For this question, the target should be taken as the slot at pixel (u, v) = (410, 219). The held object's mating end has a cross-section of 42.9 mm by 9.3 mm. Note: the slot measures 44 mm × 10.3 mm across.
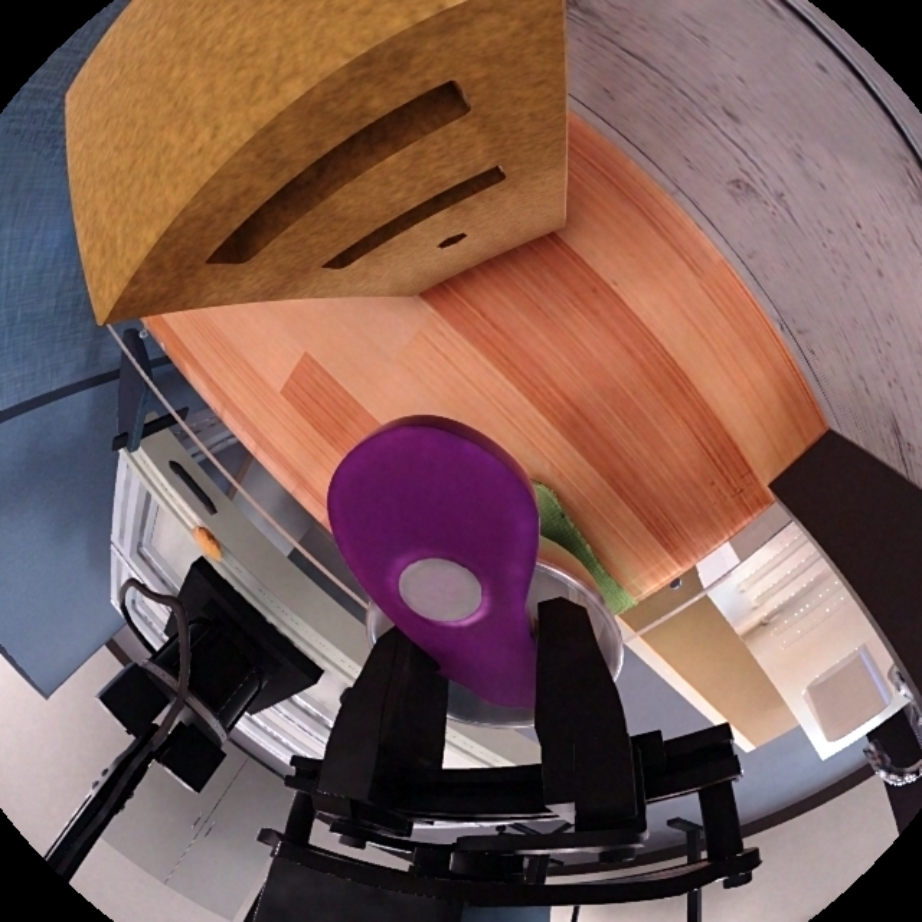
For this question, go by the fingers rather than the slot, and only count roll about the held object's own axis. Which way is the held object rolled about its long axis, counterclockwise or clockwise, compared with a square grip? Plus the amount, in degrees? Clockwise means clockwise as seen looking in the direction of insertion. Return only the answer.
clockwise, 3°

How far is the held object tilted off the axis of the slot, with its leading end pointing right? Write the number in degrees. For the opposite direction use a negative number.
1

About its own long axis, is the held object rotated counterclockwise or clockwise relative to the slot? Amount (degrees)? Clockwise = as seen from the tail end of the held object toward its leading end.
clockwise, 6°

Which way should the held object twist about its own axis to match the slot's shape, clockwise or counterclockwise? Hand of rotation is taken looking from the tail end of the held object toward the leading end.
counterclockwise

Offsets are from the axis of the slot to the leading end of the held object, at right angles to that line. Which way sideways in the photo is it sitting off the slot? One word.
left

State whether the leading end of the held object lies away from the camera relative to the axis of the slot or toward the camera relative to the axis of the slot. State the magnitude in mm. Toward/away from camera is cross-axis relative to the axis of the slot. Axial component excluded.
toward, 9.8 mm

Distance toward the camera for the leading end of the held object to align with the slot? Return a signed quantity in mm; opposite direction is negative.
-9.8

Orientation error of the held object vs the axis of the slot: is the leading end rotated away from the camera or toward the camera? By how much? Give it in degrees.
toward, 3°
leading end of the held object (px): (382, 426)
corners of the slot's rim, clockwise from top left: (318, 267), (500, 163), (507, 179), (342, 269)
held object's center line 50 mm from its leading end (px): (483, 619)
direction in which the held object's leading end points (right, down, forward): [-0.40, -0.87, -0.30]
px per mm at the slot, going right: 4.7
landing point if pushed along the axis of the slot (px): (300, 252)
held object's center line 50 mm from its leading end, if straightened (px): (487, 623)
